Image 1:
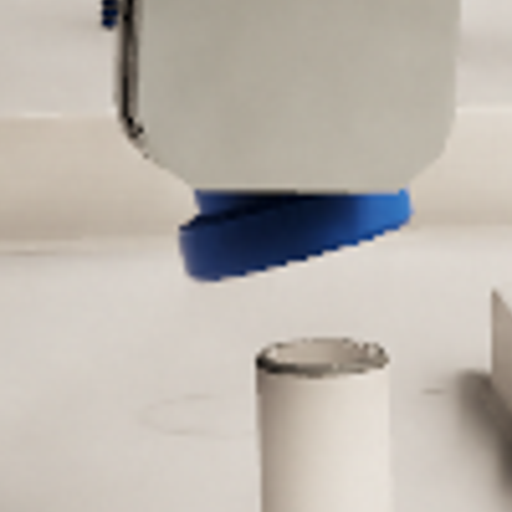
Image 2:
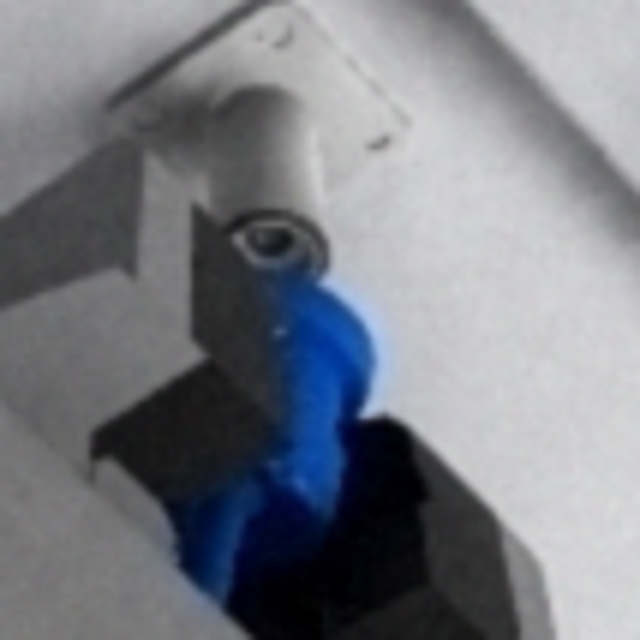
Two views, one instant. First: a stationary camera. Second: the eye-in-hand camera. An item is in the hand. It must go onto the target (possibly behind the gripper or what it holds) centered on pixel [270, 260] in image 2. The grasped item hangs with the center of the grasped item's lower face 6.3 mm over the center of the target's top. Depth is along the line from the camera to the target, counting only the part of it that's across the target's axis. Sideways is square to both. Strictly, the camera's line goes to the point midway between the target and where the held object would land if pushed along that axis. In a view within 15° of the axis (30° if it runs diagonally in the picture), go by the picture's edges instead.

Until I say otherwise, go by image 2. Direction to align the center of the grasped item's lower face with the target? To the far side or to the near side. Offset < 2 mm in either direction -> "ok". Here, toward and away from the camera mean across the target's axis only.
ok
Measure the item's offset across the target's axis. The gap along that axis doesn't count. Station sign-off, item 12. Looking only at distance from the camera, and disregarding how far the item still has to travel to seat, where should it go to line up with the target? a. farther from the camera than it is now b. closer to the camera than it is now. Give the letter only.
b
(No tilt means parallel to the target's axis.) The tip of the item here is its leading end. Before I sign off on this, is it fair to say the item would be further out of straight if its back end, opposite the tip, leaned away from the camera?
Yes
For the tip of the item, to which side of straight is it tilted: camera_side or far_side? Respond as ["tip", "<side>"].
["tip", "camera_side"]
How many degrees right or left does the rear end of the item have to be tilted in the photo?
15° right.
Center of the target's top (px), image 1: (321, 352)
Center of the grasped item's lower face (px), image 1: (301, 251)
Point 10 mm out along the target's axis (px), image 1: (318, 187)
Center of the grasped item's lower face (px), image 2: (270, 339)
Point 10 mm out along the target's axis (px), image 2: (278, 361)
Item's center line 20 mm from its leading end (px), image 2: (199, 579)
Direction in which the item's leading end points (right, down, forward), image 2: [0.30, -0.61, 0.74]
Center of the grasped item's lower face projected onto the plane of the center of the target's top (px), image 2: (265, 276)
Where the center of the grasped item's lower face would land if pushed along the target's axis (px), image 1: (303, 356)
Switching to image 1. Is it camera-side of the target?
Yes.
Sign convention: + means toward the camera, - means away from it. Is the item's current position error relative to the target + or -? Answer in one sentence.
The error is +.
